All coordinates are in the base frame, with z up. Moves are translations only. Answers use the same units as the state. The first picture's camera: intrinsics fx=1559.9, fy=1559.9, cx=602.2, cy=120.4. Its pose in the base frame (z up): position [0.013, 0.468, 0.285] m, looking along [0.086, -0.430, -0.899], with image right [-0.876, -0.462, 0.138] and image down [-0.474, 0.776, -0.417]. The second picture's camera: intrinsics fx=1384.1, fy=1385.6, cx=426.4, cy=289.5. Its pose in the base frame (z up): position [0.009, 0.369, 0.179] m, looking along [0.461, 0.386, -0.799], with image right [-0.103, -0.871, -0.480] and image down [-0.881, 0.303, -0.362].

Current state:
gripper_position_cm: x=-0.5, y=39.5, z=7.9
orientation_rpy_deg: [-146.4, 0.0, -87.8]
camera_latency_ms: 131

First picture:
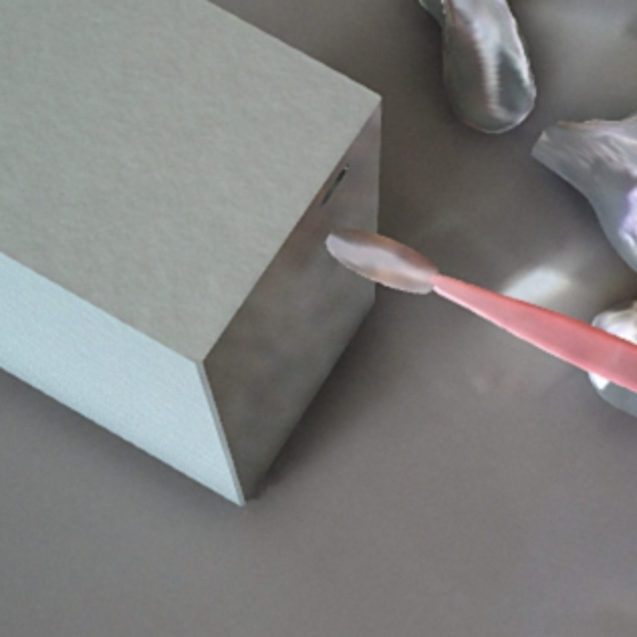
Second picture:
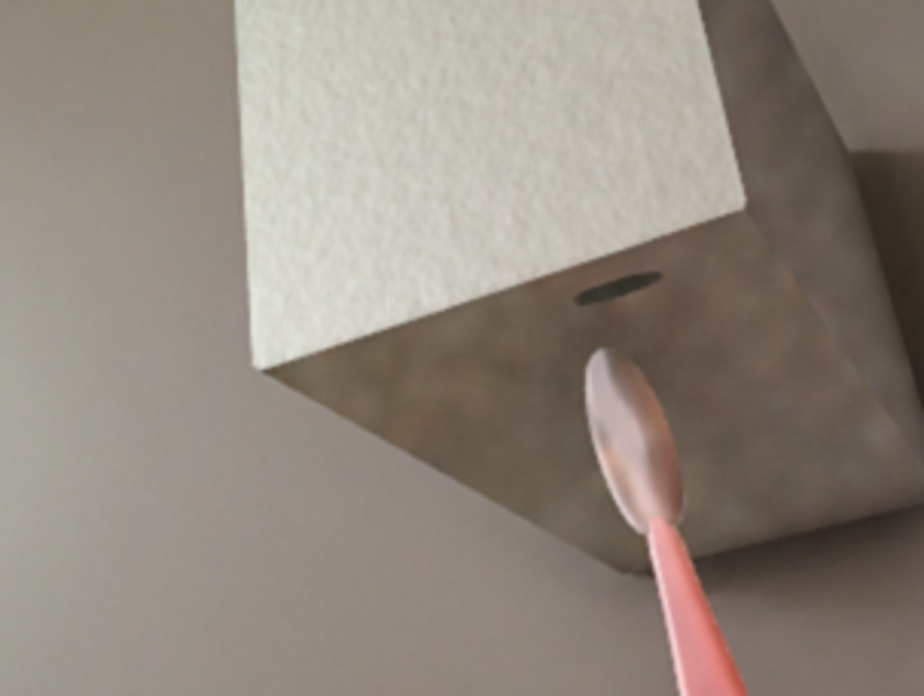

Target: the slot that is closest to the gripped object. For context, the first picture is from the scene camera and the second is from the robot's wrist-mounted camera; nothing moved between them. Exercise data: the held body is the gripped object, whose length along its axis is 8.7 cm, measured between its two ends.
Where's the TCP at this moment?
x=-0.5, y=39.5, z=7.9
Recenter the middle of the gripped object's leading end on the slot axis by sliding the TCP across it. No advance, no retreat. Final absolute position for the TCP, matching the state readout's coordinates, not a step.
x=-0.5, y=39.0, z=8.6
